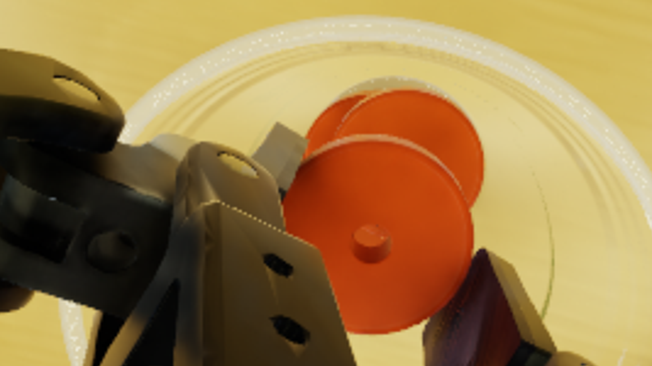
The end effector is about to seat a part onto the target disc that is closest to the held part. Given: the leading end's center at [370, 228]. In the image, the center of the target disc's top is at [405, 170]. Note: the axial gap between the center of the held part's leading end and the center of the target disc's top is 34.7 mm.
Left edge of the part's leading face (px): [274, 216]
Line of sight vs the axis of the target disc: 15 degrees
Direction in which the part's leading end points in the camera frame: [0.00, -0.28, 0.96]
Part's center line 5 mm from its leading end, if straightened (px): [369, 237]
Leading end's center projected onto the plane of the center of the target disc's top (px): [381, 179]
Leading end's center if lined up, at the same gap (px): [401, 218]
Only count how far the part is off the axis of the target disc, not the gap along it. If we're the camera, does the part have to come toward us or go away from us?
toward us
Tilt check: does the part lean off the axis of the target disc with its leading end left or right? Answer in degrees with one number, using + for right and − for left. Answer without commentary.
-4
